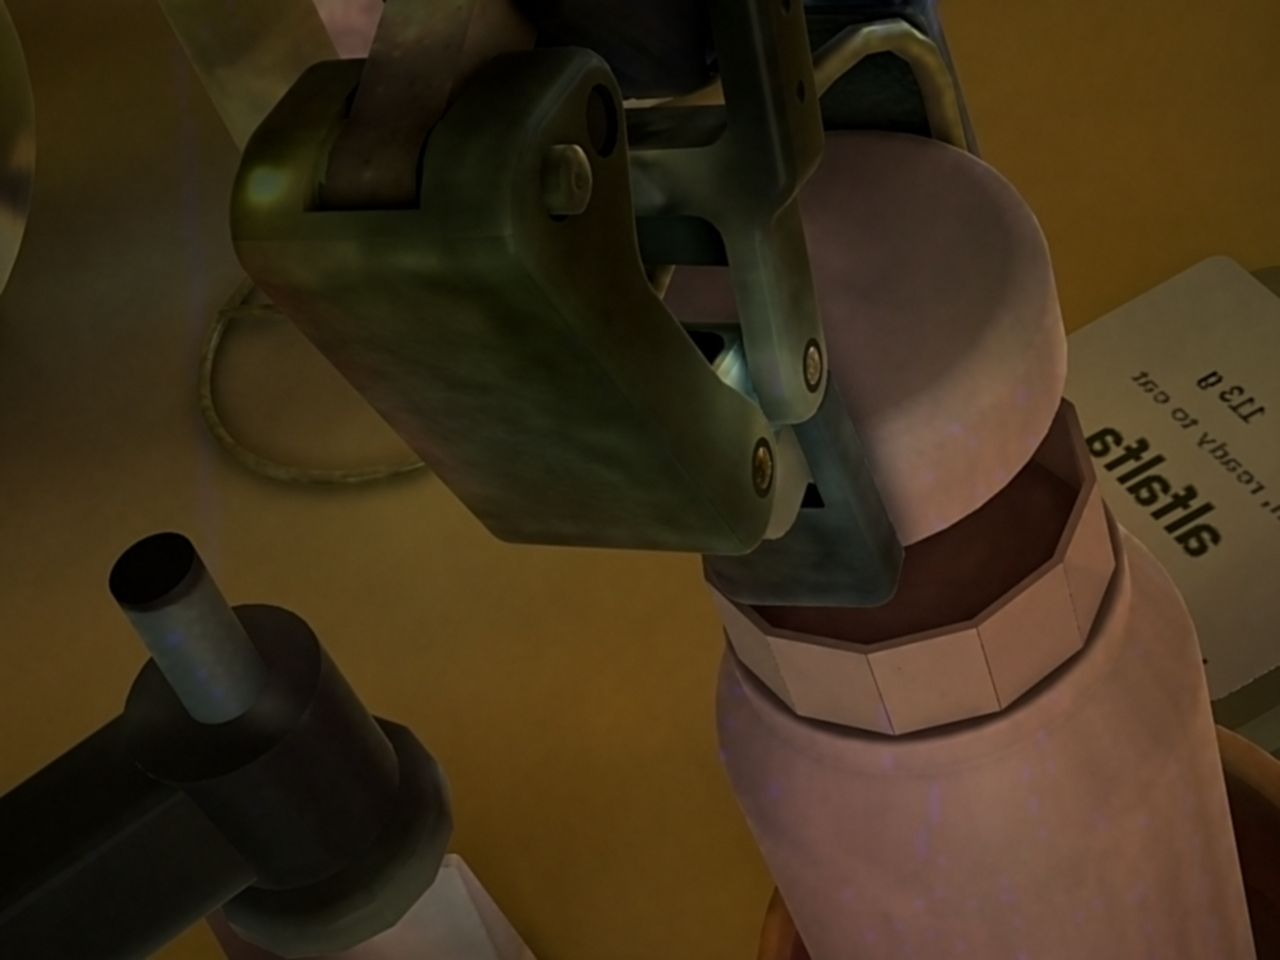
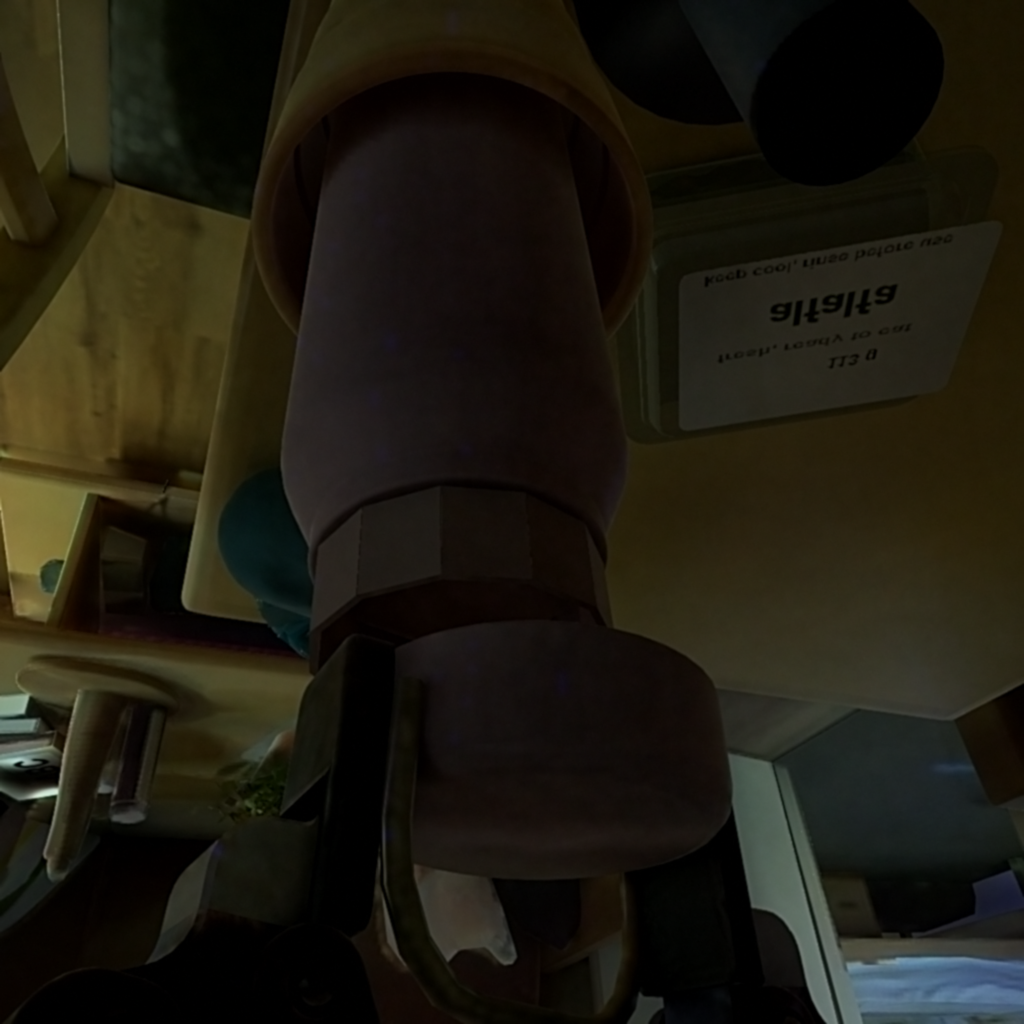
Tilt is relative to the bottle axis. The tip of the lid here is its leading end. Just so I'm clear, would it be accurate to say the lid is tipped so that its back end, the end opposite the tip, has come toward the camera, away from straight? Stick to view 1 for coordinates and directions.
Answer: Yes
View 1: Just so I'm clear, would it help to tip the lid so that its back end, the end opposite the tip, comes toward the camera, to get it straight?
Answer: No
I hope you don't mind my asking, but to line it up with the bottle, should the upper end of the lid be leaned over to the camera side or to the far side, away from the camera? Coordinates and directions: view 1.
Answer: Far side
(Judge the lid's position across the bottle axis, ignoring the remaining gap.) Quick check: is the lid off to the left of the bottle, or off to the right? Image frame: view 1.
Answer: It's off to the left.
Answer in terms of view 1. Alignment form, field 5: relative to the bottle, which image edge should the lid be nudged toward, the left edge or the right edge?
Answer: Right edge
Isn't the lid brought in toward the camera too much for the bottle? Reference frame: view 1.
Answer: No
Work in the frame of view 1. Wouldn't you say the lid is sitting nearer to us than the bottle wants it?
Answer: No
